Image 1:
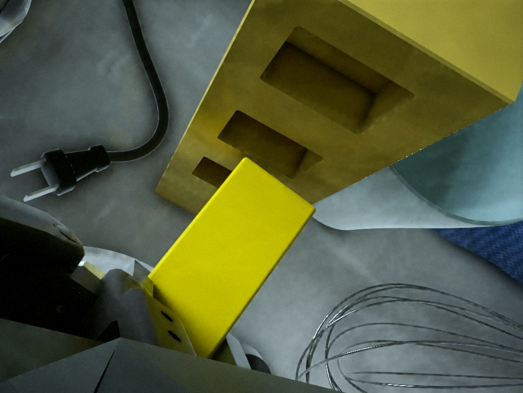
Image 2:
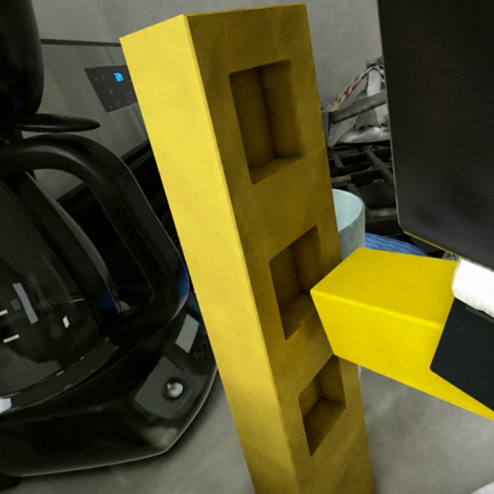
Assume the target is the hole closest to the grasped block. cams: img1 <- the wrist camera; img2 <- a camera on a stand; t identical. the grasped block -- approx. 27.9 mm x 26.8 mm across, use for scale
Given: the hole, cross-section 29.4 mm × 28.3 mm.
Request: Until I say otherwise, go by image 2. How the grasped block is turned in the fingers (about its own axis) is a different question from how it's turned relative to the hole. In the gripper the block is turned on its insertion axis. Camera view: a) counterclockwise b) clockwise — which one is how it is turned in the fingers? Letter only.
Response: a
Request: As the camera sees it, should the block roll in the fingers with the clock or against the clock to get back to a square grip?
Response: with the clock
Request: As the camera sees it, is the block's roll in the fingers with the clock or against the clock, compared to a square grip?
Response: against the clock
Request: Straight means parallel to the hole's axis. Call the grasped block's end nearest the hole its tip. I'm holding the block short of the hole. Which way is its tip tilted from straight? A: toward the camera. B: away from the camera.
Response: B
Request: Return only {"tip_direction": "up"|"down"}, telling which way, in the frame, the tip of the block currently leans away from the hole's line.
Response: {"tip_direction": "up"}
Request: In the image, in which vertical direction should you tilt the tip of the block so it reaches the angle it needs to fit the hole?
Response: Down
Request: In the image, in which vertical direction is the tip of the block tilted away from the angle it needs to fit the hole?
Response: Up
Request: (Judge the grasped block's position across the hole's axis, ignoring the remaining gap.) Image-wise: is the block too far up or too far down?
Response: Too far down
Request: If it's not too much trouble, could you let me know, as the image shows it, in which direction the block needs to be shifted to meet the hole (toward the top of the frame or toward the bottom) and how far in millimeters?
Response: Toward the top of the frame, 3.6 mm
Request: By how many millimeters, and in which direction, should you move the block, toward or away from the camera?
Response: 14.7 mm toward the camera
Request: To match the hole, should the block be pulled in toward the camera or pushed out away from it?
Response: Pulled in
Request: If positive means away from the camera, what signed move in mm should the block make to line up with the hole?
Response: -14.7 mm
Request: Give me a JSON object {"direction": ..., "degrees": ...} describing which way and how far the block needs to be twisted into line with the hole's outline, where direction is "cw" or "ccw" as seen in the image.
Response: {"direction": "cw", "degrees": 8}
